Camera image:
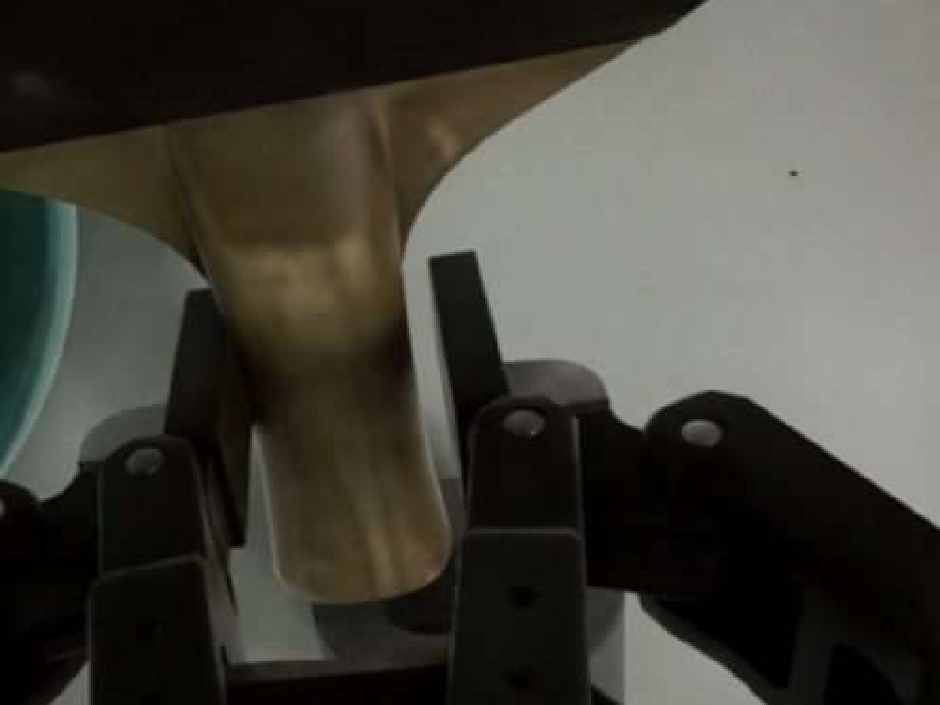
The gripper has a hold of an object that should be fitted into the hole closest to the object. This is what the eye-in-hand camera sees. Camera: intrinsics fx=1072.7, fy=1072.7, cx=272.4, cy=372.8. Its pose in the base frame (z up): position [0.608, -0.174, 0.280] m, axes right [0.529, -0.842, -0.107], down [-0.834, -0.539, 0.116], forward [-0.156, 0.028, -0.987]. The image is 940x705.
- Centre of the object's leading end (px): [361, 544]
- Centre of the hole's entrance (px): [462, 575]
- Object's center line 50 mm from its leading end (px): [324, 362]
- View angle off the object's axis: 35°
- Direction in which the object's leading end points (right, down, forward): [0.17, 0.68, 0.71]
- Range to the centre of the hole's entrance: 21.7 cm
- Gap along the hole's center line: 13 mm
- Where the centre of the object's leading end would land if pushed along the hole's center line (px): [370, 593]
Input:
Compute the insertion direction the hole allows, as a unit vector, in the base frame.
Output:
[-0.67, -0.58, -0.46]
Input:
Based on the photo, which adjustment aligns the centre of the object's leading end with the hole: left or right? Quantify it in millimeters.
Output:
Right, 18 mm
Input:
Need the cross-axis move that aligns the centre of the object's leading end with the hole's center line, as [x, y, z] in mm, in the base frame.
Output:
[12.6, -13.2, -1.9]
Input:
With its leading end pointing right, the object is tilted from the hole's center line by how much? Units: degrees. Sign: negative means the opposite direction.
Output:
0
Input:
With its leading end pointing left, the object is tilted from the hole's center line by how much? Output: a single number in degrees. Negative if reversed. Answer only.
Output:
0
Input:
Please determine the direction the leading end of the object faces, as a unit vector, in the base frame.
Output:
[-0.59, -0.49, -0.64]
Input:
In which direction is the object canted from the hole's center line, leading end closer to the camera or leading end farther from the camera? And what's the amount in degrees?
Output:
Farther, 13°
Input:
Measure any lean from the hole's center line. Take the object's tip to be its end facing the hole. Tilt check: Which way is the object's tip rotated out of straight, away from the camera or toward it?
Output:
The tip is rotated 13° away from the camera.
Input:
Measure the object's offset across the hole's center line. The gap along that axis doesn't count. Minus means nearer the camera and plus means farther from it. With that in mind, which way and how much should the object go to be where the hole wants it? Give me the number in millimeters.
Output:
+2 mm
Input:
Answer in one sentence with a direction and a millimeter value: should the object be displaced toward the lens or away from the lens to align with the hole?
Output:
It should be displaced 2 mm away from the lens.
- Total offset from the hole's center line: 18 mm
